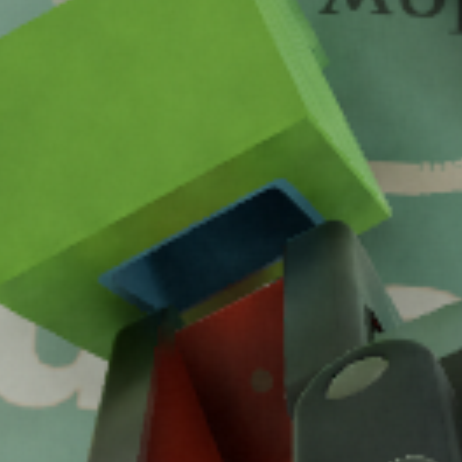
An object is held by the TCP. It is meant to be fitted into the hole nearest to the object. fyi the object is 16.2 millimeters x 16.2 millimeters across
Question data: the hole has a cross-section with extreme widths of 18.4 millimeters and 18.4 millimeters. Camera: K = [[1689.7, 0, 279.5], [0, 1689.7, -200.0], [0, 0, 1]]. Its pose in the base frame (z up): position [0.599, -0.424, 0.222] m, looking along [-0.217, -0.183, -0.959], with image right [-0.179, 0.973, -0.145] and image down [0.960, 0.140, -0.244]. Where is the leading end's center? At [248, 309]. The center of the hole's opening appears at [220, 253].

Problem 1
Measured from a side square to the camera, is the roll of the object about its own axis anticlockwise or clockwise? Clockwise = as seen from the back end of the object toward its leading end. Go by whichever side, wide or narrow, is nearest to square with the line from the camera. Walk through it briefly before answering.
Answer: Across its leading end, its midline runs from [178, 345] to [317, 274]
Square to the camera, that would run from [175, 343] to [319, 276]
So it's rolled about 10° anticlockwise
So: anticlockwise
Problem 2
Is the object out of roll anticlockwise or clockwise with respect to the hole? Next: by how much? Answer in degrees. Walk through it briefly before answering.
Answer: Across its leading end, its midline runs from [178, 345] to [317, 274]
Matched to the hole, that would run from [178, 345] to [317, 274]
So it's rolled about 0°
So: 0°
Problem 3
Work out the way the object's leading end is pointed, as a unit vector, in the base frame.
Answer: [-0.80, -0.58, -0.16]
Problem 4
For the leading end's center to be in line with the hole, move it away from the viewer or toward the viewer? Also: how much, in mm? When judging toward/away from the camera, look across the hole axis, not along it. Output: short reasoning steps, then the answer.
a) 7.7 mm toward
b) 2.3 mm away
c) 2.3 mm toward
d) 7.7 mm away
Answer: Leading end at [248, 309], hole at [220, 253]
Gap along the axis ≈ 3.8 mm
Pushed straight in, it lands at [233, 276]
Its miss has a component of 26.6 px away from the viewer
Scale that way ≈ 3.45 px/mm
Offset = 26.6 / 3.45 = 7.7 mm
So: a
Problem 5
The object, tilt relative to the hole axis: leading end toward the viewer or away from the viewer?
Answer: toward
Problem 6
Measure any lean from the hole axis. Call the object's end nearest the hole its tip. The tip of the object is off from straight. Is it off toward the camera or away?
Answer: toward
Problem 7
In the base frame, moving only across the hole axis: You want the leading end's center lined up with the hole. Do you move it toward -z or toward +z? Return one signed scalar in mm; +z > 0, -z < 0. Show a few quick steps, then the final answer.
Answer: Move to the right ≈ -0.3 mm, along [-0.57, 0.81, -0.17]
Move away from the viewer ≈ -7.7 mm, along [0.33, 0.03, -0.94]
z: -0.3 × -0.17 + -7.7 × -0.94 = 7.3 mm
So: 7.3
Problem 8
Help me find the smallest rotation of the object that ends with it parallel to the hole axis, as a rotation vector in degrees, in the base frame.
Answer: [4, -6, 2]
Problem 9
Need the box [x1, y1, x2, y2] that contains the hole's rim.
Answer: [106, 183, 324, 317]
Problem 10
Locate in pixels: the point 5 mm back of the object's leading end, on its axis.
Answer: [267, 356]
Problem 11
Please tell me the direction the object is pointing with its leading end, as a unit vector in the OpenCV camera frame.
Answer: [-0.40, -0.81, 0.43]
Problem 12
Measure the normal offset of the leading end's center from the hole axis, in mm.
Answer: 7.7 mm
